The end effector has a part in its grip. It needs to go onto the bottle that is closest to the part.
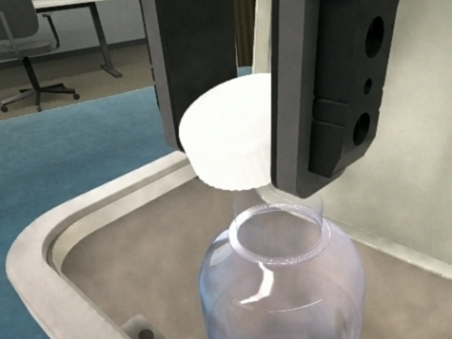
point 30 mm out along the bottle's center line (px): [274, 134]
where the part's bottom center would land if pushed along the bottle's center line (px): [259, 233]
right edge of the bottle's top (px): [331, 225]
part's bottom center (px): [252, 145]
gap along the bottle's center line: 28.1 mm
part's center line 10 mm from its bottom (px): [240, 112]
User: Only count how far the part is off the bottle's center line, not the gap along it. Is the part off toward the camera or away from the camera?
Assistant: toward the camera
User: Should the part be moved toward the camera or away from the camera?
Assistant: away from the camera
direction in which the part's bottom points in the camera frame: [0.26, 0.63, 0.73]
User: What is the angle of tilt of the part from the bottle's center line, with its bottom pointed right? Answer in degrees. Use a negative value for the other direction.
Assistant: 11.5
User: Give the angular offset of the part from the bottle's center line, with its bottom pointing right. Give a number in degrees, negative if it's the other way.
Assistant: 11.5
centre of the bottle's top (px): [279, 229]
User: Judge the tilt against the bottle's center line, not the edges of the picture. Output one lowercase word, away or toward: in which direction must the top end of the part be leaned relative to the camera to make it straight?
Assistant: away
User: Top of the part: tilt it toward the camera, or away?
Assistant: Away
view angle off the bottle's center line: 52.7°
